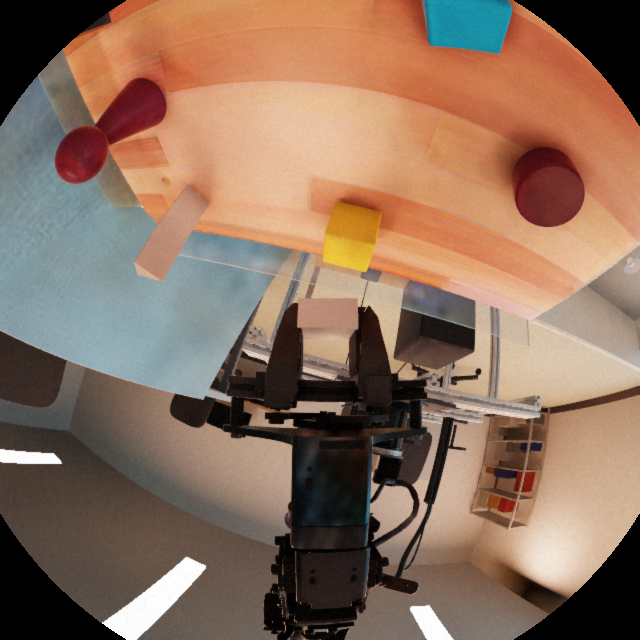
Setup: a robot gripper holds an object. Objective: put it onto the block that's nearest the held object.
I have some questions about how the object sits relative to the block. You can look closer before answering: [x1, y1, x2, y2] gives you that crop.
[300, 190, 440, 330]
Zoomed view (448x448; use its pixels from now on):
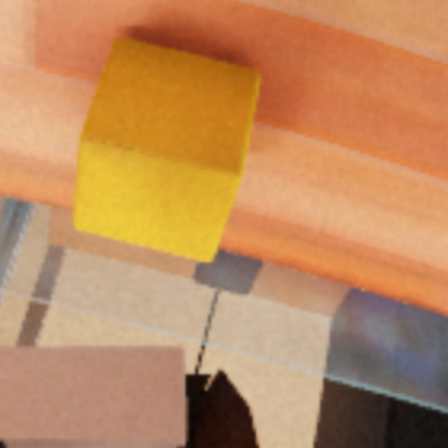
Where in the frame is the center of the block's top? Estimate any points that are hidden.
x=150, y=206
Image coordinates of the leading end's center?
x=92, y=376
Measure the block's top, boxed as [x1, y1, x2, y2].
[70, 136, 243, 267]
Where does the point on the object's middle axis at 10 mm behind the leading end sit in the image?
x=92, y=434
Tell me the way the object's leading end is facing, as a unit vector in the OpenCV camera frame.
[0.02, -0.96, 0.27]
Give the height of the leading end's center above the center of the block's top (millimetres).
37 mm
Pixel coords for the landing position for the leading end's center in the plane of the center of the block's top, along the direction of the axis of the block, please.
x=141, y=203
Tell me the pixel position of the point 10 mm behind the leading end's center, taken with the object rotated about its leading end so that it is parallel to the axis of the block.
x=77, y=430
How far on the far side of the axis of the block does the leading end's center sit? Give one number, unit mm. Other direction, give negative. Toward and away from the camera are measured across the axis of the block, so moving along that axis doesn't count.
0
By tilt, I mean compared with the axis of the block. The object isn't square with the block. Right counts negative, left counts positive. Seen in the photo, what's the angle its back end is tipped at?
-14.2°
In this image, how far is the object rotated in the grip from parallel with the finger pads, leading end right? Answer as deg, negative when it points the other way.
-0.1
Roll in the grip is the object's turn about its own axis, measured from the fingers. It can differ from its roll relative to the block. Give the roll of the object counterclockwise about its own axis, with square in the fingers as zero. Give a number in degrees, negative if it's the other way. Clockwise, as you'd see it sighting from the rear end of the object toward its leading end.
5.7
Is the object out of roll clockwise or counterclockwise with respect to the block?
counterclockwise
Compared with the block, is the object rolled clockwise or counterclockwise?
counterclockwise
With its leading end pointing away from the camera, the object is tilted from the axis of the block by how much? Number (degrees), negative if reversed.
-5.7
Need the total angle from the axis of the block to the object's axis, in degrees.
15.3 degrees
